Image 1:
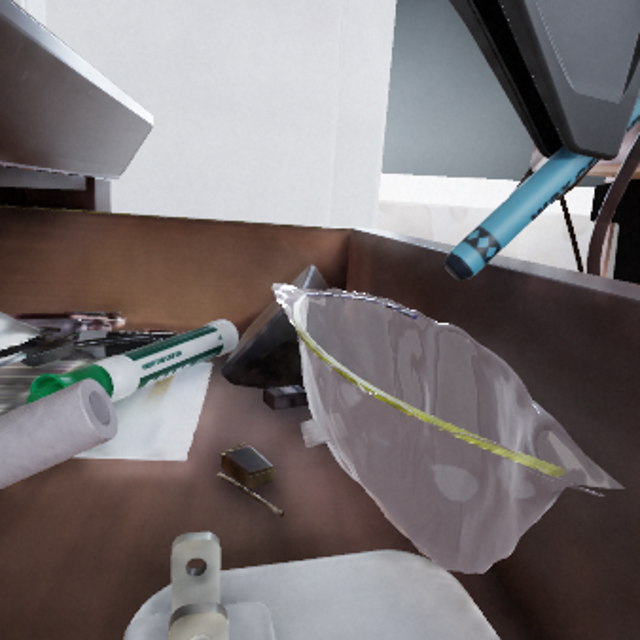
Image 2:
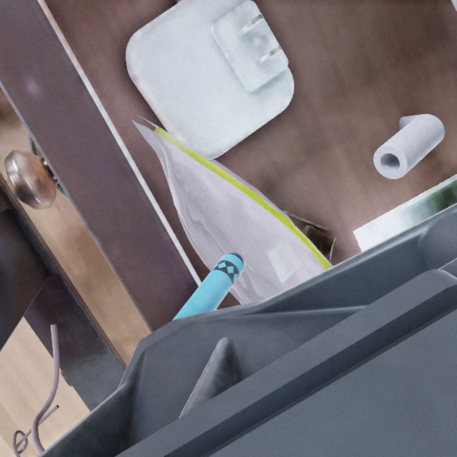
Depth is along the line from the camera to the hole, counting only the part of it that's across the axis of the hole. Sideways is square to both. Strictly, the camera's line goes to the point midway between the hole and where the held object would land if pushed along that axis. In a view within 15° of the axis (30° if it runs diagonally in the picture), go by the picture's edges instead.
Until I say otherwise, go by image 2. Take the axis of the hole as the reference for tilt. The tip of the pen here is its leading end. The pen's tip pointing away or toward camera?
away
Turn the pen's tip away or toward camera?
toward
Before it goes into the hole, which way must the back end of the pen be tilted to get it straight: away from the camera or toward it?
The back end must be tilted 15.3° away from the camera.
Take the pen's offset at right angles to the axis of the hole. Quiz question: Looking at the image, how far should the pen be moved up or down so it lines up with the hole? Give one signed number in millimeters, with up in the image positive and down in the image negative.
-9.1 mm
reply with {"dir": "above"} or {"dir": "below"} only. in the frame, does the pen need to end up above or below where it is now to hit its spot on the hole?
{"dir": "below"}
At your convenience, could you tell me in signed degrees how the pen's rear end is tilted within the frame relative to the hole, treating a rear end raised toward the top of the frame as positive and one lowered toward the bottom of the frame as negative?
-10.8°
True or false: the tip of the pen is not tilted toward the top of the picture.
False
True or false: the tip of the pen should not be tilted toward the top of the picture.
True
